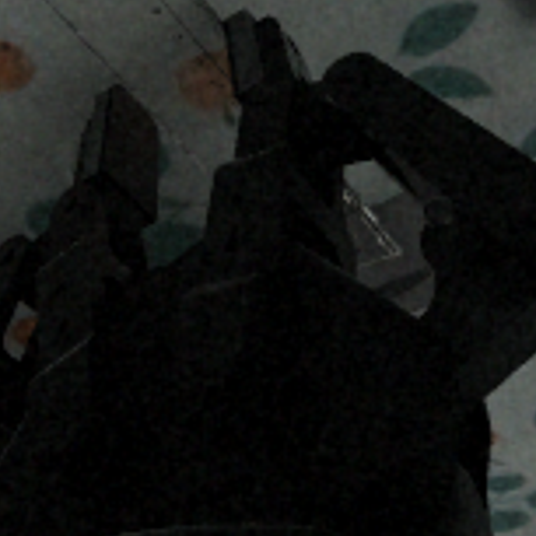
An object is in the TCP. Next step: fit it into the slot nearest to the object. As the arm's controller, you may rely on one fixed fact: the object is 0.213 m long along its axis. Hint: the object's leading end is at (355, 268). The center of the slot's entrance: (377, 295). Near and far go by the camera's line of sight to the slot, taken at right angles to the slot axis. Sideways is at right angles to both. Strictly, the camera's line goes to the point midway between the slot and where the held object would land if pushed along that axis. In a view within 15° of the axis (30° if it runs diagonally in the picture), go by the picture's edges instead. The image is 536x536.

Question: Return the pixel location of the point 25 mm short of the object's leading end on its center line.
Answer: (322, 230)
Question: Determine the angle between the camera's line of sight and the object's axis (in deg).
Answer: 39.7
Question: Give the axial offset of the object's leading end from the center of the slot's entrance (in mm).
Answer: 1
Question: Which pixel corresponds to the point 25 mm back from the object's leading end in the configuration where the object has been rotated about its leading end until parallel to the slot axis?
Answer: (322, 229)
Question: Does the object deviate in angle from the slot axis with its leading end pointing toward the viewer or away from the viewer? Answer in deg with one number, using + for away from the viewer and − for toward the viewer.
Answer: 0.8
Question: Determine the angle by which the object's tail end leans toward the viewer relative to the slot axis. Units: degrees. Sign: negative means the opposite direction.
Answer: 0.8
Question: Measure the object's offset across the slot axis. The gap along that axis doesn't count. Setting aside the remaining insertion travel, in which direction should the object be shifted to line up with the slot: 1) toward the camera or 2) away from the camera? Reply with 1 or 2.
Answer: 1
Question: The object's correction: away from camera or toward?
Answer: Toward the camera.
